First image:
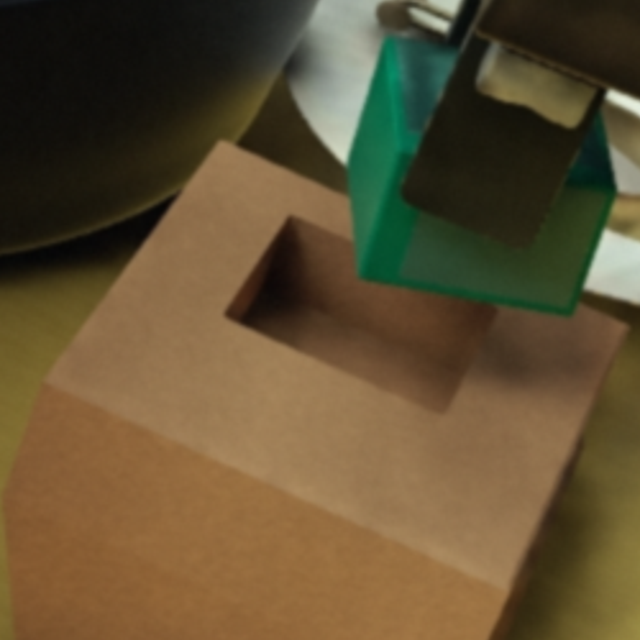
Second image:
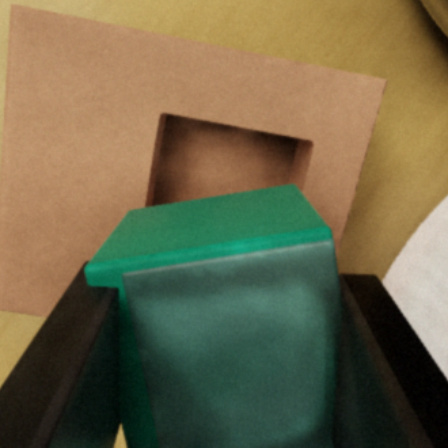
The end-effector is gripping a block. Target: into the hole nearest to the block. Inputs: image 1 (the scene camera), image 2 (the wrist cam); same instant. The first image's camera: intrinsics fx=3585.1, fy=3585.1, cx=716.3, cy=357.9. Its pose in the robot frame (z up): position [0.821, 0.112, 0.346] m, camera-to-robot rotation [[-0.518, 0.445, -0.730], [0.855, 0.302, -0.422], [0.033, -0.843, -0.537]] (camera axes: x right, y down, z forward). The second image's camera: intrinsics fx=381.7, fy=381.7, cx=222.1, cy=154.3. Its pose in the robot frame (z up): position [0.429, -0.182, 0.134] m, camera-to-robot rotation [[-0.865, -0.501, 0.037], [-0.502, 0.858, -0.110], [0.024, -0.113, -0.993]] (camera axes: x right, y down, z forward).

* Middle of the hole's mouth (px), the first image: (365, 312)
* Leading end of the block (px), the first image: (457, 240)
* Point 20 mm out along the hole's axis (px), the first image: (405, 212)
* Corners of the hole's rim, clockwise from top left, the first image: (290, 212), (500, 308), (443, 417), (221, 316)
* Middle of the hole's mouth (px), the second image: (223, 202)
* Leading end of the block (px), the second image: (225, 278)
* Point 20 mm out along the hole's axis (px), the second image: (225, 239)
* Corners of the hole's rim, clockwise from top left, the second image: (159, 111), (315, 141), (279, 284), (136, 260)
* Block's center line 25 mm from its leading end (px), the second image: (228, 365)
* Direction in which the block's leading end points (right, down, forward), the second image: [0.00, -0.16, 0.99]
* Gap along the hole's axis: 0.0182 m
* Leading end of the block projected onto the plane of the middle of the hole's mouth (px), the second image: (223, 238)
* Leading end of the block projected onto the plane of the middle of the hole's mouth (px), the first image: (419, 330)
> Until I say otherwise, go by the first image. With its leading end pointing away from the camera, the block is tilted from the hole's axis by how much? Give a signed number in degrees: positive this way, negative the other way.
1
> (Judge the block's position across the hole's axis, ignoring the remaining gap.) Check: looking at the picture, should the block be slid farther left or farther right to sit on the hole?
Farther left
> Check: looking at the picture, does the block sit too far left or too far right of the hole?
Too far right
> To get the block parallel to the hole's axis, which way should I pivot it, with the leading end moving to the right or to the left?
Left
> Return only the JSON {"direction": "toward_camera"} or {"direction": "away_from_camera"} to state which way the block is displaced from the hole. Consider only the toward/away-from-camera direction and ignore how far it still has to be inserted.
{"direction": "away_from_camera"}
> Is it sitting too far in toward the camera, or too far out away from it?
Too far out away from it
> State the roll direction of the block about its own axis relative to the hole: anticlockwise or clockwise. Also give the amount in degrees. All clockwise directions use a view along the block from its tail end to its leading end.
Anticlockwise, 20 deg
